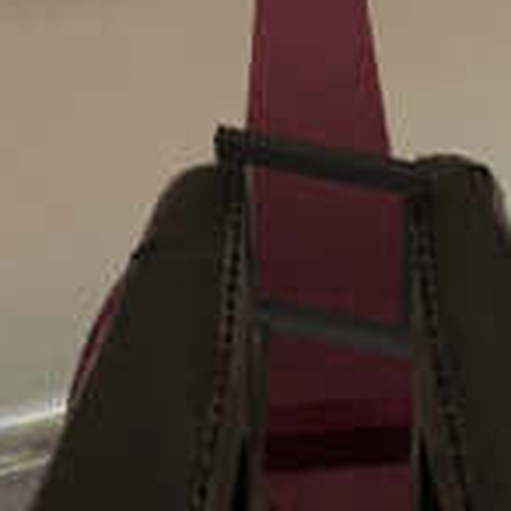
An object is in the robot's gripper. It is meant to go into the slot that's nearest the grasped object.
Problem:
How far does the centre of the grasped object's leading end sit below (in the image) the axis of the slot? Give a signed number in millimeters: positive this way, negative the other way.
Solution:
-2
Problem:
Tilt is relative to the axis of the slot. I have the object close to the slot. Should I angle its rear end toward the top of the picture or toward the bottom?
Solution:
Bottom
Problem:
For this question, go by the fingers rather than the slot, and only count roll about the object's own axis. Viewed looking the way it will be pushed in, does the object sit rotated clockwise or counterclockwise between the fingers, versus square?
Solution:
clockwise
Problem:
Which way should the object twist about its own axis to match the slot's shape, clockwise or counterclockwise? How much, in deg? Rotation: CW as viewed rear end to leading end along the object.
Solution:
counterclockwise, 16°
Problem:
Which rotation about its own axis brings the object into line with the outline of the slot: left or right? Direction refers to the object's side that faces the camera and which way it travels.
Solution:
right
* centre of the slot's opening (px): x=329, y=434
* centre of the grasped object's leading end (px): x=329, y=334
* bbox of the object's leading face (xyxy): [229, 306, 431, 363]
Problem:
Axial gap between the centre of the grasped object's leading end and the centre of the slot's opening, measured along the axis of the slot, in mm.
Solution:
Can't tell exactly from nearly end-on: roughly 14 to 29 mm. A side view would settle it.
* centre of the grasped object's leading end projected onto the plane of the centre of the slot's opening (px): x=330, y=406
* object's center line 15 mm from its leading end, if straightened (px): x=328, y=270
